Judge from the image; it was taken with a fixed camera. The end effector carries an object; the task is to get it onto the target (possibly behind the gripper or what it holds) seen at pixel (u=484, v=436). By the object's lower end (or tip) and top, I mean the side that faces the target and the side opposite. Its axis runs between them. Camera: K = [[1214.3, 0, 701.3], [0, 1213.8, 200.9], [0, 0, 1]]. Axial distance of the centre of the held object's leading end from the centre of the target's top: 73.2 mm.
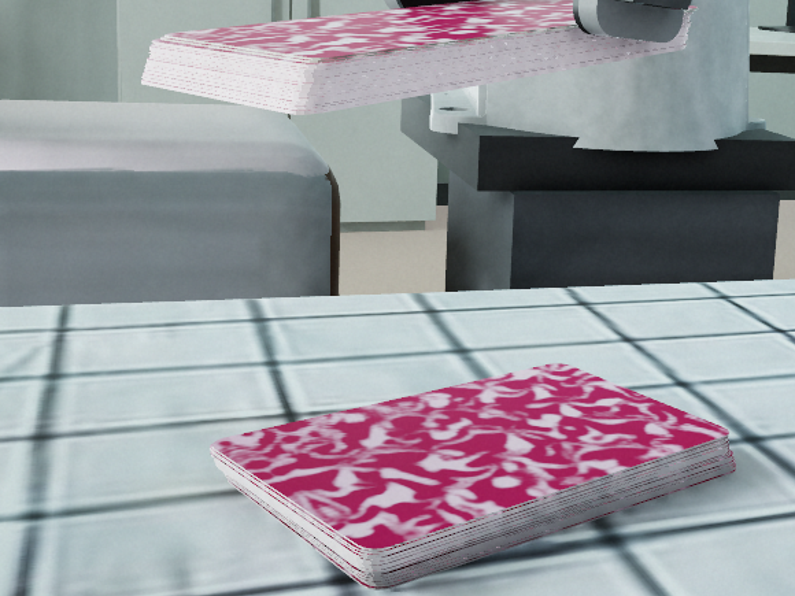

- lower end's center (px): (429, 64)
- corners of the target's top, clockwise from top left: (200, 441), (558, 359), (739, 431), (370, 554)
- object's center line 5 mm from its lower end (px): (426, 38)
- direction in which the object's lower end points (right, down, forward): [0.03, 0.97, 0.26]
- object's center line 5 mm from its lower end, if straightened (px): (429, 38)
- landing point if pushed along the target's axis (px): (417, 425)
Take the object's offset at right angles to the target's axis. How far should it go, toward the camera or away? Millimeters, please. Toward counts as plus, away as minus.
+6 mm
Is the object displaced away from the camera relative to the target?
Yes
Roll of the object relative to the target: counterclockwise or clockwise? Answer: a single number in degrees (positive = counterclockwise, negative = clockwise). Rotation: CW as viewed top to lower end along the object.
+1.2
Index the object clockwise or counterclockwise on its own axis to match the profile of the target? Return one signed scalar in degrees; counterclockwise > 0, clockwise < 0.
-1.2
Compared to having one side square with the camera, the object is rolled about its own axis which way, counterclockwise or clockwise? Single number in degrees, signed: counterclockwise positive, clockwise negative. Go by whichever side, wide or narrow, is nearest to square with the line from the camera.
+35.2
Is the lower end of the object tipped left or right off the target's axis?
right
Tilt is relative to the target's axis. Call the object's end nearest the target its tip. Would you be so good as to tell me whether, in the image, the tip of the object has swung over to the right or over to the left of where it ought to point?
It has swung 6.4° over to the right.
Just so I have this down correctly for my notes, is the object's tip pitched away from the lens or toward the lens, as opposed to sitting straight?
Away
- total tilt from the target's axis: 7.3°
